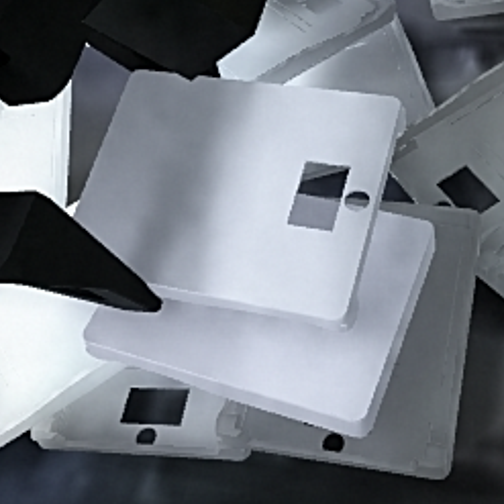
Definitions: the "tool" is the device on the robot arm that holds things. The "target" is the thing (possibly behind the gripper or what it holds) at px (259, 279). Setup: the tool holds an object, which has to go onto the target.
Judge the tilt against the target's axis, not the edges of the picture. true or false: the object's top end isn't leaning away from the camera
true
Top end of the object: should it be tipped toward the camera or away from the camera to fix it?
away
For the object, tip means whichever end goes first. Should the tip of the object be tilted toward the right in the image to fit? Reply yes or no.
no
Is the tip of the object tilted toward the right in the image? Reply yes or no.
yes
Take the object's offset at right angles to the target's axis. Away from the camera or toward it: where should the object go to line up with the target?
Toward it
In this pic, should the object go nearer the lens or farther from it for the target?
Nearer
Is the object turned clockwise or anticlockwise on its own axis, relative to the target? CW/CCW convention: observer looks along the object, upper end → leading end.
anticlockwise
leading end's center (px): (237, 197)
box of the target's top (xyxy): [74, 165, 439, 427]
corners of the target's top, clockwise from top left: (178, 165), (439, 221), (365, 427), (74, 340)
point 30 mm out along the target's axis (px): (240, 216)
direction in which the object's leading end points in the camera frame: [0.24, 0.48, 0.84]
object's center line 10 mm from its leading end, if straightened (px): (230, 174)
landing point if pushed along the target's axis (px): (248, 233)
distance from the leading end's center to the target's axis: 1.8 cm
